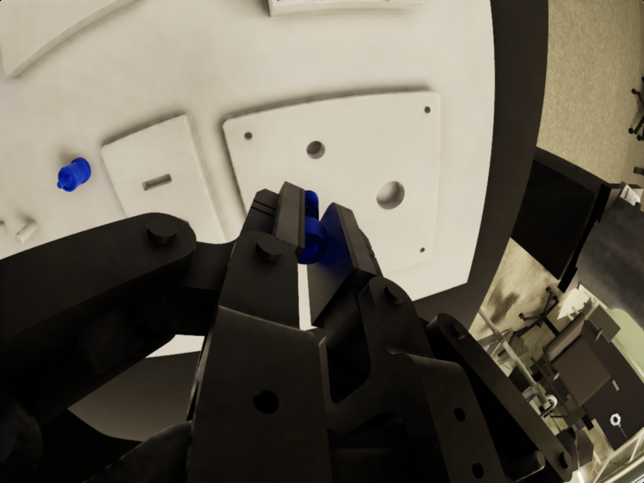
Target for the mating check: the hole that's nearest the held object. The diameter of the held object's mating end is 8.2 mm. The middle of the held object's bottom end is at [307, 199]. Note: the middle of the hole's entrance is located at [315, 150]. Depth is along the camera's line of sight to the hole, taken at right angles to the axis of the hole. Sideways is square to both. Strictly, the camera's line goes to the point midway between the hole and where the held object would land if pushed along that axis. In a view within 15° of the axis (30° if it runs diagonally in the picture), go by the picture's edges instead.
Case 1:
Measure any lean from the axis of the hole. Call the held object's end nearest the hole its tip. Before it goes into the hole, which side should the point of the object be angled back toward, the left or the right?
It should be angled back toward the left.
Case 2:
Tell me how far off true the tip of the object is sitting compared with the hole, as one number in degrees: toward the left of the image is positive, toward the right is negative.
-12°
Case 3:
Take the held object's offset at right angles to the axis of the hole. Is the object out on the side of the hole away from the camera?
Yes
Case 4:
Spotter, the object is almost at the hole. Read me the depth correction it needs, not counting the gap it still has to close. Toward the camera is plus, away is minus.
+5.0 mm
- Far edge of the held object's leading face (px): [312, 208]
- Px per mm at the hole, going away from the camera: 2.0
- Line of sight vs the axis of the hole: 18°
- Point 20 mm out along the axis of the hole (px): [324, 161]
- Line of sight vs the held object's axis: 31°
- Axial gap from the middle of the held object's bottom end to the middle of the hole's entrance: 33.7 mm
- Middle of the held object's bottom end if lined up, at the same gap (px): [332, 172]
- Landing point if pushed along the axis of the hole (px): [296, 171]
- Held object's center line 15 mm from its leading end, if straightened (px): [314, 218]
